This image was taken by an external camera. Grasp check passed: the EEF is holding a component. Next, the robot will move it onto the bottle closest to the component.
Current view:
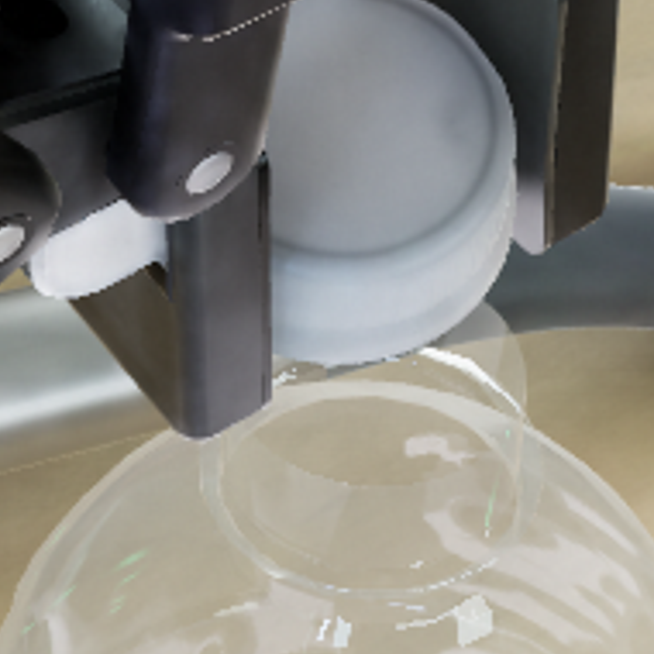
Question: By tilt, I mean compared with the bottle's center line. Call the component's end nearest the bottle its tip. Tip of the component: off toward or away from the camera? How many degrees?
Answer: Away, 13°
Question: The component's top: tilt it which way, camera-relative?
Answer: Away from the camera.
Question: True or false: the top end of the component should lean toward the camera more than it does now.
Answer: False
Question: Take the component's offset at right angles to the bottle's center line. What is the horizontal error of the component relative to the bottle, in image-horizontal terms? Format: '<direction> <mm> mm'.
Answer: left 4.2 mm
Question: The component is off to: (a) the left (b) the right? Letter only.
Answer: a
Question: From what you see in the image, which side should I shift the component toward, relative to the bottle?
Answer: The right
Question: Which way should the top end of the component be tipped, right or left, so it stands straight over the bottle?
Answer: It should be tipped left.
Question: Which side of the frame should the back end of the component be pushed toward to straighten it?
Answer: Left
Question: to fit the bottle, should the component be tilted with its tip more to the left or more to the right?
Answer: right
